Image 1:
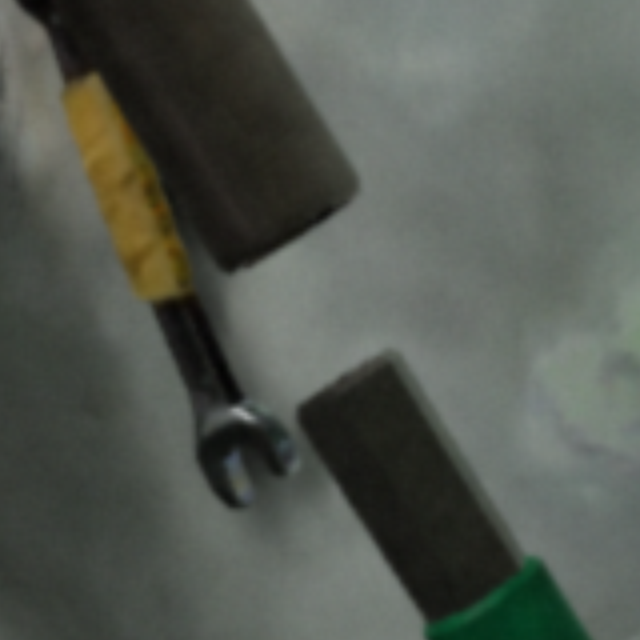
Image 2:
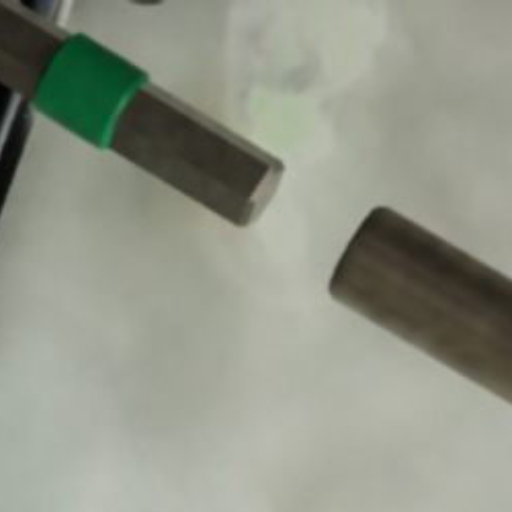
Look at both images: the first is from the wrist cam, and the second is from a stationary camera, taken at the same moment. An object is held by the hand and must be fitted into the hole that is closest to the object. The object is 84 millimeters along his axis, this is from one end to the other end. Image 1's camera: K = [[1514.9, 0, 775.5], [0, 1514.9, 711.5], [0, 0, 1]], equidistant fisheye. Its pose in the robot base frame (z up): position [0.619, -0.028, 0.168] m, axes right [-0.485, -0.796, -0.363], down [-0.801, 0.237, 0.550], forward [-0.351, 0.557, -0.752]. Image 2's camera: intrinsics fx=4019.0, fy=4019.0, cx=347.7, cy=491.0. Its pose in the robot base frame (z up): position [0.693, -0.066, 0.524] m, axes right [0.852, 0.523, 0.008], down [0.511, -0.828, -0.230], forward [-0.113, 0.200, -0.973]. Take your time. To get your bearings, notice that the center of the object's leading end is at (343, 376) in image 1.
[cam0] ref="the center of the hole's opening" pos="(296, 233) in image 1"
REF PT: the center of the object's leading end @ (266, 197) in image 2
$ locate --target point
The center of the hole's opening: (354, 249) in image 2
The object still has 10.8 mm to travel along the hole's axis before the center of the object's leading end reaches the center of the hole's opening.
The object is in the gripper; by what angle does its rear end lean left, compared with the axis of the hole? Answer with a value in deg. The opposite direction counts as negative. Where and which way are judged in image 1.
0.9

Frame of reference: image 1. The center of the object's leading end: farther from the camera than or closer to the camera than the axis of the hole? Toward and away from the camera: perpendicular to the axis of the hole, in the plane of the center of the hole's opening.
closer

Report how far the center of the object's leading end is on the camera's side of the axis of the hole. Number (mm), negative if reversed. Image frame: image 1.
5

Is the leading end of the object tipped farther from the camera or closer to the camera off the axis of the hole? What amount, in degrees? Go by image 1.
0.0°
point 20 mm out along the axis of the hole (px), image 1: (438, 456)
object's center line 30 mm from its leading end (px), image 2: (43, 63)
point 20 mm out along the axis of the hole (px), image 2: (205, 162)
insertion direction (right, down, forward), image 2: [0.85, 0.51, -0.13]
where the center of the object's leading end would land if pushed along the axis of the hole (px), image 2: (347, 245)
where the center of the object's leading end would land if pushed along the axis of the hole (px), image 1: (262, 250)
